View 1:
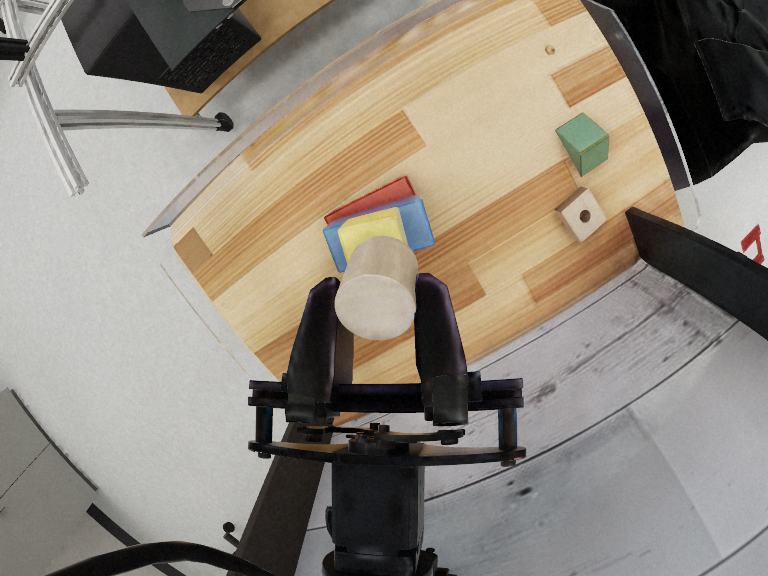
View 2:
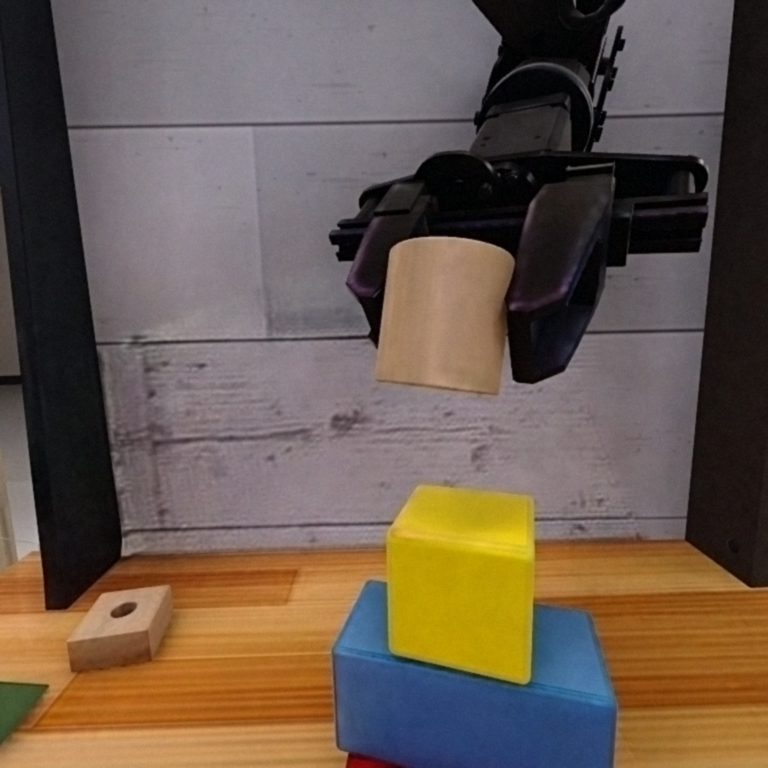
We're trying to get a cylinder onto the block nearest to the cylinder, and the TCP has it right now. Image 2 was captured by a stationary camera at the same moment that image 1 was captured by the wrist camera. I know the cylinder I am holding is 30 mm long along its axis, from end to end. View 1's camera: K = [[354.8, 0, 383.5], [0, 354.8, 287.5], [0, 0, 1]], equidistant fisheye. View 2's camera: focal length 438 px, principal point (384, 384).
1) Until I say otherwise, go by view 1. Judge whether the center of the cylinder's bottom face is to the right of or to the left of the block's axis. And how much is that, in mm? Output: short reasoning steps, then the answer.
Leading end at (383, 266), block at (373, 250)
Gap along the axis ≈ 28.4 mm
Pushed straight on, it lands at (388, 248)
Its miss has a component of 13.3 px to the right
Scale that way ≈ 2.05 px/mm
Offset = 13.3 / 2.05 = 6.5 mm
Answer: right, 6.5 mm

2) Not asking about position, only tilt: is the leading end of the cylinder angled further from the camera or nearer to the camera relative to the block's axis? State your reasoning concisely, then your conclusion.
If it were straight, the cylinder would be seen about 18° from end-on
It's seen about 31° from end-on
Its rear end leans 31 - 18 = 13° further from the camera, so its leading end points nearer to the camera
Answer: nearer

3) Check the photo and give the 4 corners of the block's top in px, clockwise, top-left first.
(336, 230), (396, 214), (410, 270), (352, 283)

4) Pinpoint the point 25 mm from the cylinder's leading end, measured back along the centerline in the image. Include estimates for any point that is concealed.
(376, 301)

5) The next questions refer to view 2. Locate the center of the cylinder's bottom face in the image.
(435, 388)

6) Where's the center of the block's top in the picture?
(465, 510)

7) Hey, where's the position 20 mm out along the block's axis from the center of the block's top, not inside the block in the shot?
(466, 426)

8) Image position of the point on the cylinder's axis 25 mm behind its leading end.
(448, 279)

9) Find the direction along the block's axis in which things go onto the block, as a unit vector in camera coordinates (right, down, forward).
[0.02, 0.99, 0.16]

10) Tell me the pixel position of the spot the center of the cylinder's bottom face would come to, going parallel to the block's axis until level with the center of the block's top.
(435, 505)

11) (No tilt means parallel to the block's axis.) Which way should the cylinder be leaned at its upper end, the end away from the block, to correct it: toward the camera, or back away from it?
Toward the camera

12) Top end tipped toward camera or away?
away
